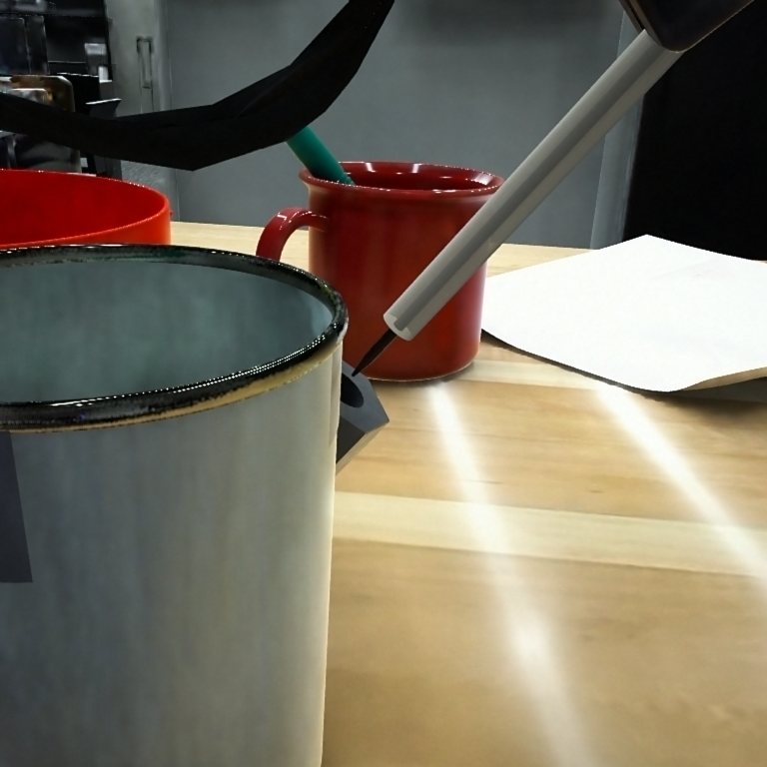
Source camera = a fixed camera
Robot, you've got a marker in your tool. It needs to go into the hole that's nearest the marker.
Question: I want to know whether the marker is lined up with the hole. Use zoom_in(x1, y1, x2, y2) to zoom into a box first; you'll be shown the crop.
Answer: zoom_in(280, 290, 440, 450)
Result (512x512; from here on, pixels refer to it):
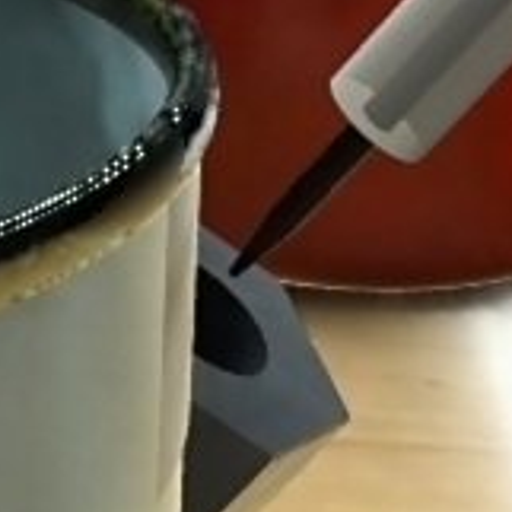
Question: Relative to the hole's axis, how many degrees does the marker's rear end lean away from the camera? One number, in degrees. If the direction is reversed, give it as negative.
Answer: 0
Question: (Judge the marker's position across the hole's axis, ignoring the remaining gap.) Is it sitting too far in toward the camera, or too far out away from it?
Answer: Too far in toward the camera
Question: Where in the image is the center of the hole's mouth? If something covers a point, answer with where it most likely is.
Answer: (201, 311)
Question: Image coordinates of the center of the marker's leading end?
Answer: (231, 274)
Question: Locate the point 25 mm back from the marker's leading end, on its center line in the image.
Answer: (462, 26)
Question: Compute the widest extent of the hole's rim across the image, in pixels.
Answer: 171 px
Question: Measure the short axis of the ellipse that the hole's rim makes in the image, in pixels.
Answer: 73 px
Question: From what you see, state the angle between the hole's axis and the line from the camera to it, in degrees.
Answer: 65°
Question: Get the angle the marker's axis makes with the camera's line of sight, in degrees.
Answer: 66°
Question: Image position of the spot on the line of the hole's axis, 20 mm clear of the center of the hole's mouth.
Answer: (376, 122)
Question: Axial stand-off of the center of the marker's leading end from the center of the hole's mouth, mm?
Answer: 5.5 mm
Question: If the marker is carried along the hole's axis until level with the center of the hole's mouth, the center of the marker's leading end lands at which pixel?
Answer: (184, 325)
